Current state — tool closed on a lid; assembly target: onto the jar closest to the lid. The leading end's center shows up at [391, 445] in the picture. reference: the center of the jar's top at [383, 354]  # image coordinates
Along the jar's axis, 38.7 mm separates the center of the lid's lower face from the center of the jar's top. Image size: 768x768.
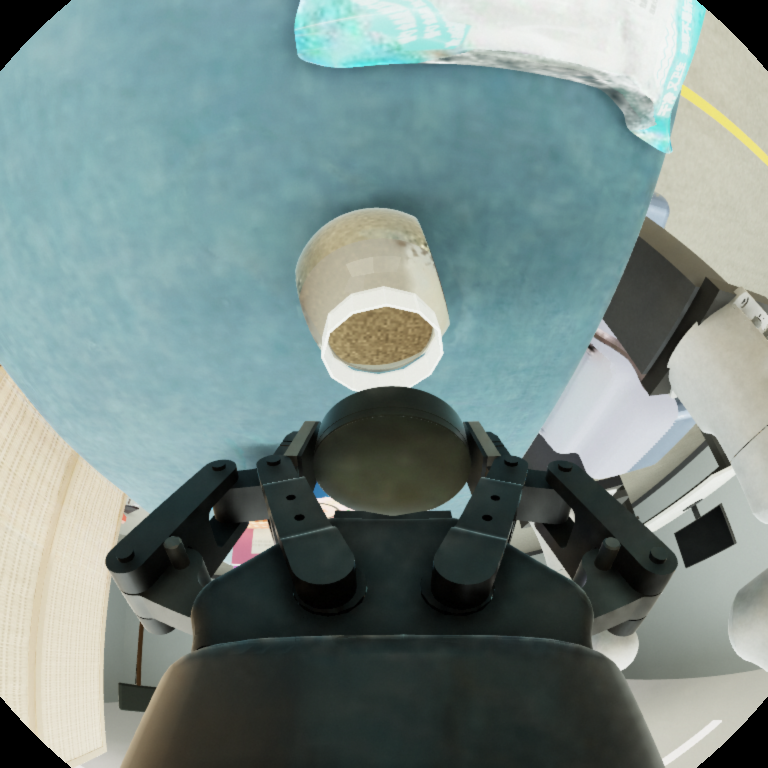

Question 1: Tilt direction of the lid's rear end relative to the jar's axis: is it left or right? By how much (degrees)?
left, 5°
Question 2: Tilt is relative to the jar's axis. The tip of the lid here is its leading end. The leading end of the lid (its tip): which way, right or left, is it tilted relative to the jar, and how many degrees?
Right, 5°
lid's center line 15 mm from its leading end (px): [391, 471]
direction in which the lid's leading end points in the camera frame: [0.02, -0.58, 0.81]
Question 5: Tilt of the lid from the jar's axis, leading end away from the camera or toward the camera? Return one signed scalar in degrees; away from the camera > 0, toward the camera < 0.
+13
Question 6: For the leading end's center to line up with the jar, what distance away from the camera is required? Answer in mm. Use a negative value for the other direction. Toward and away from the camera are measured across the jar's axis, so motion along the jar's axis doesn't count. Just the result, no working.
-17.9
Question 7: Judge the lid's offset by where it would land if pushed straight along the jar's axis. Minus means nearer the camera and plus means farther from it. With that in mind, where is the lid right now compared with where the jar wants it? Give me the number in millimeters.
+17.9 mm
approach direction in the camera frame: [-0.09, -0.75, 0.66]
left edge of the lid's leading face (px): [320, 448]
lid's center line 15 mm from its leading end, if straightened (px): [395, 475]
